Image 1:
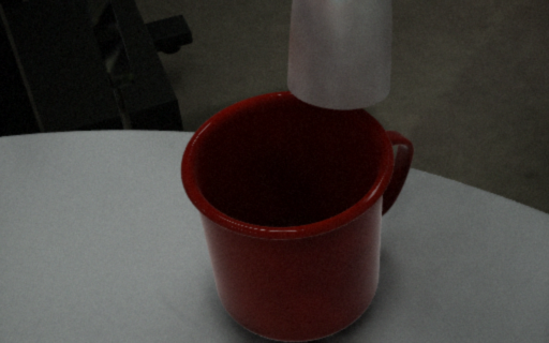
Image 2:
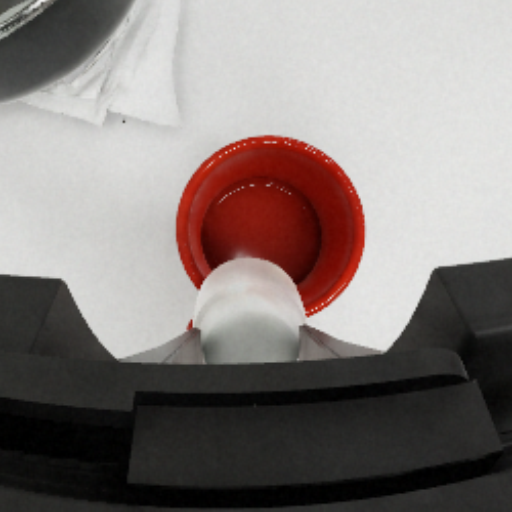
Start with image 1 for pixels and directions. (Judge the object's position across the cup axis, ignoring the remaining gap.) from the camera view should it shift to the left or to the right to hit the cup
to the left
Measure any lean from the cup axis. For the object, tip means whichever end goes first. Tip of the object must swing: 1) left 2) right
2
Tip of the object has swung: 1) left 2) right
1
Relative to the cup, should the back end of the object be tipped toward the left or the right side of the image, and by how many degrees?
Toward the left side, 5.7 degrees
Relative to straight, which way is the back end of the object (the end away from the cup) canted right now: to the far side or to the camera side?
Far side
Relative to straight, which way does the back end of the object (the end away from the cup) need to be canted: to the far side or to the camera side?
Camera side
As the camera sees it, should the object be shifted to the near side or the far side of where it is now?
the near side
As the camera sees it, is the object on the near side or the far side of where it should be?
the far side
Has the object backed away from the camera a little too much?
Yes
